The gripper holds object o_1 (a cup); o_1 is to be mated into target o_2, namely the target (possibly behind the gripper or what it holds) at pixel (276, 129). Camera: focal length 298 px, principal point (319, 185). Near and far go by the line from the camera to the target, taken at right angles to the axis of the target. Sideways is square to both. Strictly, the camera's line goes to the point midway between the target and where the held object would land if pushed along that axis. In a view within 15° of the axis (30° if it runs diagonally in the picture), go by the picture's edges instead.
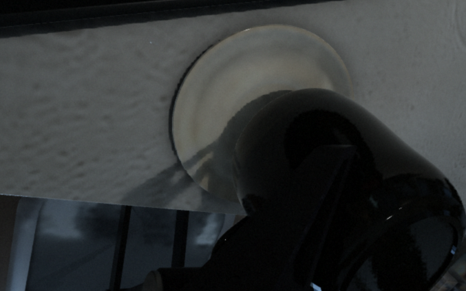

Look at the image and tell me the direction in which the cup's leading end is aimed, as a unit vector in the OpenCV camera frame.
[-0.45, -0.52, 0.73]
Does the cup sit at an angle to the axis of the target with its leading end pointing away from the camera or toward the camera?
Away
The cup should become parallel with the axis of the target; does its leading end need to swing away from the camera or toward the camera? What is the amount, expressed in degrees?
3 degrees toward
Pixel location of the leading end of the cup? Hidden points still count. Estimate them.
(305, 161)
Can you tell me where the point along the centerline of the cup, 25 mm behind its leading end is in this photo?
(324, 182)
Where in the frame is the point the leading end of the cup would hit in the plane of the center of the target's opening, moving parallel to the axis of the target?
(290, 144)
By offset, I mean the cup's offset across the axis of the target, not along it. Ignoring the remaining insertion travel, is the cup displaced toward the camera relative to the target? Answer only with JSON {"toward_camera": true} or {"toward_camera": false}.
{"toward_camera": false}
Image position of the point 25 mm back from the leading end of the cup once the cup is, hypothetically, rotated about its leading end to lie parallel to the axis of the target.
(325, 184)
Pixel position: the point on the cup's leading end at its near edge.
(259, 109)
